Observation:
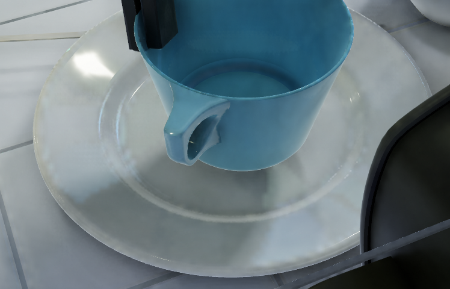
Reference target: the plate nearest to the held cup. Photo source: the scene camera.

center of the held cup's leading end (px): [241, 120]
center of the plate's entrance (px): [232, 101]
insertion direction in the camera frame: [0.03, 0.67, 0.75]
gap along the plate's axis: 5 mm
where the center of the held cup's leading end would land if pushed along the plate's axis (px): [241, 126]
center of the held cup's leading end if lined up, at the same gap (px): [232, 95]
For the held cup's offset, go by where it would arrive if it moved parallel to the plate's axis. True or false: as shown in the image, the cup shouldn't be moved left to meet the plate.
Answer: False
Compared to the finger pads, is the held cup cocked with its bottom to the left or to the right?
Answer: left
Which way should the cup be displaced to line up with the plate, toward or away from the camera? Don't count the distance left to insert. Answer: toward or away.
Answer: away
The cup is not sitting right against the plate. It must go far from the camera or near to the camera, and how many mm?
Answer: Far from the camera, by 18 mm.
